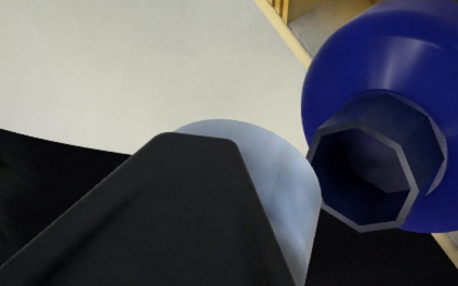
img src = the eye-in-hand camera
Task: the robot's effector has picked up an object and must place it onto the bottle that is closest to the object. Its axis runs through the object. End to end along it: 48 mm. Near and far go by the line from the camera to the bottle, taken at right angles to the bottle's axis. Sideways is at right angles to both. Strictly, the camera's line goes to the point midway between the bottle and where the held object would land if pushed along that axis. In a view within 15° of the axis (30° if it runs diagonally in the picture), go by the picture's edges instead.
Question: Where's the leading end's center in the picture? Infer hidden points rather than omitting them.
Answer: (235, 186)
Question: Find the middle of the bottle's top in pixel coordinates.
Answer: (358, 177)
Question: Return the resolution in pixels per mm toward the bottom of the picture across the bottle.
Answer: 5.4
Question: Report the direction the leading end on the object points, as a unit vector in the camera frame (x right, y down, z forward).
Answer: [0.21, -0.57, 0.80]
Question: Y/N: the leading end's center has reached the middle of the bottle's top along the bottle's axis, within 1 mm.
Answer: No
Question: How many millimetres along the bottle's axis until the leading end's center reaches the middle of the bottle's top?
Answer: 24.1 mm
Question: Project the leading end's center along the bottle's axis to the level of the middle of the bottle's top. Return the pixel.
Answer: (304, 129)
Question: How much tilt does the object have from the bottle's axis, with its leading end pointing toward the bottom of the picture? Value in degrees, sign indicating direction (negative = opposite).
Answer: -22.1
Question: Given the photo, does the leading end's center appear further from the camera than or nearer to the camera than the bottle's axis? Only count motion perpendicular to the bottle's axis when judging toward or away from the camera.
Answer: Further
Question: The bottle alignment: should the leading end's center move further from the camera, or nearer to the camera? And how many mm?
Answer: Nearer, 1.6 mm
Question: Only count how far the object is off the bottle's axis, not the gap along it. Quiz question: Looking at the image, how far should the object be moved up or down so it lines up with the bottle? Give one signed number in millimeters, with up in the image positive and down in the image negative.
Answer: -13.5 mm
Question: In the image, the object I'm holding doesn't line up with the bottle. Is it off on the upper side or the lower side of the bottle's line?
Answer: upper
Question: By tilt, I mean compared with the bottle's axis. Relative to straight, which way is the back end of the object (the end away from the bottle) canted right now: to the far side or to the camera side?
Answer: Camera side
